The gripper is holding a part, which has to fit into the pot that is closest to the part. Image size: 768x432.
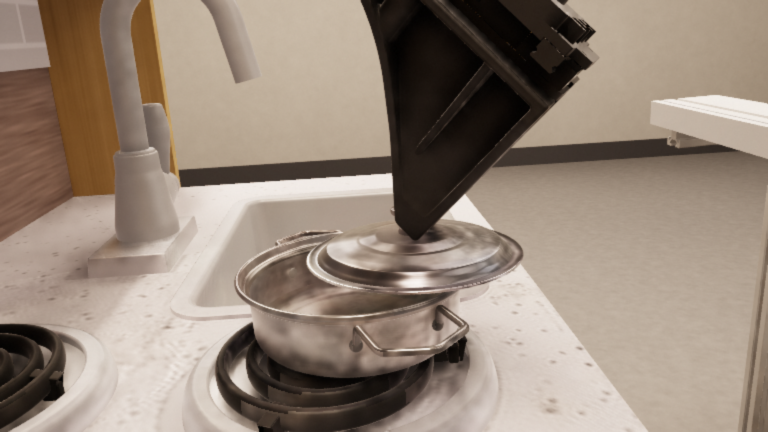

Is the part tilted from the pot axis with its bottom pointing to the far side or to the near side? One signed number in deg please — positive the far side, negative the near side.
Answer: -1.1
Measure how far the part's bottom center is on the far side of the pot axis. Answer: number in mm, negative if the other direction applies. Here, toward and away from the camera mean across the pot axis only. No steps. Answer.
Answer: 2
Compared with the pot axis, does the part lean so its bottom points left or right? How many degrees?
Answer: 0.1 degrees left
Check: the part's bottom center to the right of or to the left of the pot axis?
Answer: right
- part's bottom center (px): [414, 253]
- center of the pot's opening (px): [353, 265]
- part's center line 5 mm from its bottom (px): [413, 242]
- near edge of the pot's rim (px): [350, 314]
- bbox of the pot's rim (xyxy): [239, 231, 465, 314]
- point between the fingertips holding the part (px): [411, 224]
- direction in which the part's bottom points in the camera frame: [0.05, 0.96, 0.26]
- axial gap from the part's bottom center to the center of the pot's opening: 3 mm
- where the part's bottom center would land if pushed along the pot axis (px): [414, 261]
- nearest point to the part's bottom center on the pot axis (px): [353, 258]
